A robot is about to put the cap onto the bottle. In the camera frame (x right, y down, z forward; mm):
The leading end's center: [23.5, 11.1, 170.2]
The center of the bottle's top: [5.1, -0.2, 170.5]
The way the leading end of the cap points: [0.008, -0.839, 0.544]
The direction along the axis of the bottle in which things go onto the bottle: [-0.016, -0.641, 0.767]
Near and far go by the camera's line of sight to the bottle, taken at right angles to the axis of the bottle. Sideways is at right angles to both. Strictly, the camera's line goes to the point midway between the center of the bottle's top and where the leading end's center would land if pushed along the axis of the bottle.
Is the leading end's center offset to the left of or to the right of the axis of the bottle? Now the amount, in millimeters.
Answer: 17 mm right
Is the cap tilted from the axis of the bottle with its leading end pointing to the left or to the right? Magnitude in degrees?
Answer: 4° right
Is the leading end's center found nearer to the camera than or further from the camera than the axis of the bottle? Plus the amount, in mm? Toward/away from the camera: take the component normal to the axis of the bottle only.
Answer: 11 mm further
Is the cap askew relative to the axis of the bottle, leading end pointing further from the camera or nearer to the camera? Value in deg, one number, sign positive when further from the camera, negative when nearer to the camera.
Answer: -17
